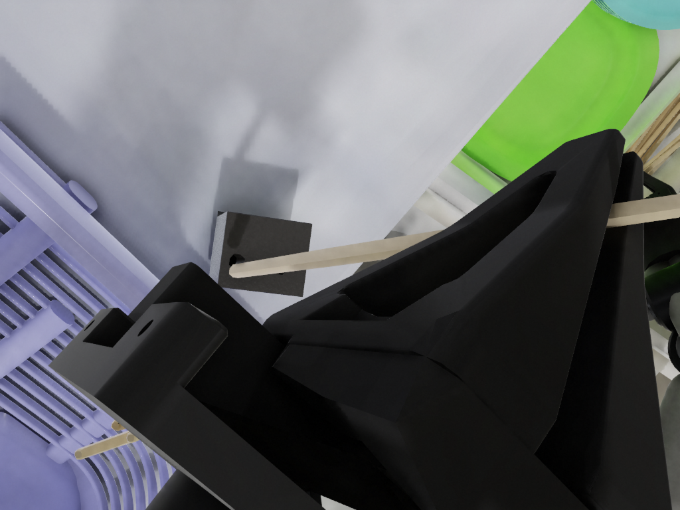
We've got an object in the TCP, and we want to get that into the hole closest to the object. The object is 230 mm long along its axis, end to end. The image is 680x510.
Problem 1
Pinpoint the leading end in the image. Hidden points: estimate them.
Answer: x=234, y=271
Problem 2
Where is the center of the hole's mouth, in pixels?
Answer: x=237, y=261
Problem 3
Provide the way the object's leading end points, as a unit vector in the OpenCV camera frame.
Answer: [-0.47, 0.07, 0.88]
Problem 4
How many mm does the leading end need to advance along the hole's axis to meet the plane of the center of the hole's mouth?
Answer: Unclear from nearly end-on: roughly 0 to 34 mm. A side view would help.
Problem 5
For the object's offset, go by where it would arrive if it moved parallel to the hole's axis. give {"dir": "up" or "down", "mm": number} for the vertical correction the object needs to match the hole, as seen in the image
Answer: {"dir": "up", "mm": 4}
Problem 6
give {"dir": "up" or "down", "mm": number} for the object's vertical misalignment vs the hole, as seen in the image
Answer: {"dir": "down", "mm": 4}
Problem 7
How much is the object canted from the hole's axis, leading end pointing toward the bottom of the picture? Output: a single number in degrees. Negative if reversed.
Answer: 5
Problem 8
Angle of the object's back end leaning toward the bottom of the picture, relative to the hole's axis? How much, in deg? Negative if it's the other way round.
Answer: -5
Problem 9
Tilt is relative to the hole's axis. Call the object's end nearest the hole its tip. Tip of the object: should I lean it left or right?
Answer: Right.
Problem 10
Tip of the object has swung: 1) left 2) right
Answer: 1
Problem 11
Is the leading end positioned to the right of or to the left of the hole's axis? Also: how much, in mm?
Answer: Left, 3 mm
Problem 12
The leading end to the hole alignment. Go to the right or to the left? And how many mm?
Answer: Right, 3 mm
